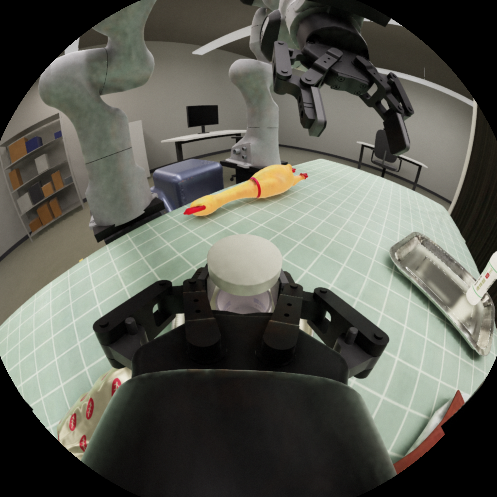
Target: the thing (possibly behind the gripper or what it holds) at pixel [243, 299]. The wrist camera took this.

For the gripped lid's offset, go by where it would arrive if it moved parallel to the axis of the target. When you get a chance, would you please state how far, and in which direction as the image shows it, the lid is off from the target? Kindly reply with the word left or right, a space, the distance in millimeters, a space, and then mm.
right 1.7 mm
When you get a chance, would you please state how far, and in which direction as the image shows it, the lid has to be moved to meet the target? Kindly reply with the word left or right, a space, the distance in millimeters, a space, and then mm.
left 1.7 mm
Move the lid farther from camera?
No
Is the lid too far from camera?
Yes
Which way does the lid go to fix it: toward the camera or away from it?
Toward the camera, 10.3 mm.
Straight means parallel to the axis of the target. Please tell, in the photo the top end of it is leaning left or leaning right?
right
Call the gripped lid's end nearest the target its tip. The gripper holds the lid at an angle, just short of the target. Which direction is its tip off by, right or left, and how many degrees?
Left, 3 degrees
